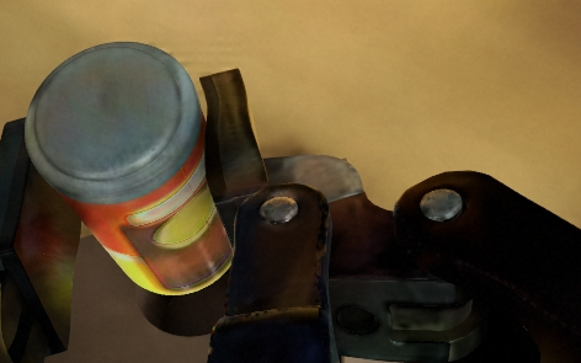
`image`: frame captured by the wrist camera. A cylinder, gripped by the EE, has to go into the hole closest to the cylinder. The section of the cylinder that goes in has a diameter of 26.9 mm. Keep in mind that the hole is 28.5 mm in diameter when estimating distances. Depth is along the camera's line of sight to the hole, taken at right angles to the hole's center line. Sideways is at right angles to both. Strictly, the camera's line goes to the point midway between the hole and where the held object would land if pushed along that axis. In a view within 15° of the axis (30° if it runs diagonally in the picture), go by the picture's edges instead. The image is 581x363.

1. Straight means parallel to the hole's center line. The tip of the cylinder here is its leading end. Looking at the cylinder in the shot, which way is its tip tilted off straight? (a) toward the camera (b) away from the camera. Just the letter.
b

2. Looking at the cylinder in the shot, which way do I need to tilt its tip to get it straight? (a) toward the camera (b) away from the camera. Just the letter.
a

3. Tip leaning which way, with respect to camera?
Away from the camera.
